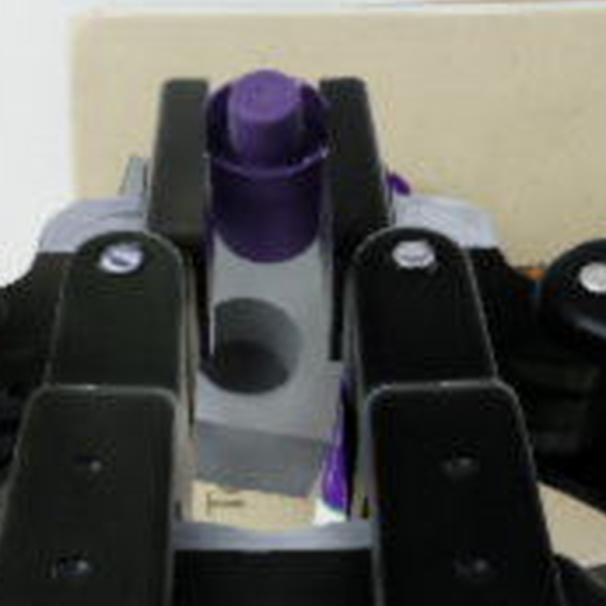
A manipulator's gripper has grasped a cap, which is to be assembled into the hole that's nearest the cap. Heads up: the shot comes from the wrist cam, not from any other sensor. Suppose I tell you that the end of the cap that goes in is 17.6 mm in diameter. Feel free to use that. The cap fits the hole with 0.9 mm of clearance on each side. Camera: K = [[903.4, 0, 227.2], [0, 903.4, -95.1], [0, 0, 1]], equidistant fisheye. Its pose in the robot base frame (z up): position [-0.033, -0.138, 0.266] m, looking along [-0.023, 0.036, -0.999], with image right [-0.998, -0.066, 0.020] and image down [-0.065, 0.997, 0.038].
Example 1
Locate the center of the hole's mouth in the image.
(247,344)

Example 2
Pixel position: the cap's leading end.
(268,221)

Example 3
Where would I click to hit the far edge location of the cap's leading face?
(275,179)

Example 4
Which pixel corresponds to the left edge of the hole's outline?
(191,334)

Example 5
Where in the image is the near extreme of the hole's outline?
(237,393)

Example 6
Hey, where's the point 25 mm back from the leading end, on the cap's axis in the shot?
(266,113)

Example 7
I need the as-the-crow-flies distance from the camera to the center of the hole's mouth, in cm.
16.2 cm

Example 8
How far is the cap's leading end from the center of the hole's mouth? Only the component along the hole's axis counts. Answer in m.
0.0308 m

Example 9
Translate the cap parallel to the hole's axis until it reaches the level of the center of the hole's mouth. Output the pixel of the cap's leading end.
(250,317)

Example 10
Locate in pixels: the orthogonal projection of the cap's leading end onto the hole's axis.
(264,251)

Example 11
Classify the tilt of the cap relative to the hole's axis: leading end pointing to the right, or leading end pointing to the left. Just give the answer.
right

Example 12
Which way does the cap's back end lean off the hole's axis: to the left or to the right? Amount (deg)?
left, 6°

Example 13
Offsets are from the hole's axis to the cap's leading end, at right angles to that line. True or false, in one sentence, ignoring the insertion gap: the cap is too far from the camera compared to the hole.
True, it is too far from the camera.

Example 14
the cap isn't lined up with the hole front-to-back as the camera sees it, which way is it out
back, away from the camera

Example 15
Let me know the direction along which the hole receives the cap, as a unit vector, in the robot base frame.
[0.00, 0.84, -0.54]

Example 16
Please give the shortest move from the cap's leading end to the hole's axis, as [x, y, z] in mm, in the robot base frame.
[0.6, 3.0, 4.7]

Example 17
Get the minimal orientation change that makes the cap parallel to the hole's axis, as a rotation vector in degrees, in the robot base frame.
[1, -3, -5]

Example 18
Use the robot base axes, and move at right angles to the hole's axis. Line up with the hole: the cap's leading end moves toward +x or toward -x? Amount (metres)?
+x, 0.0006 m
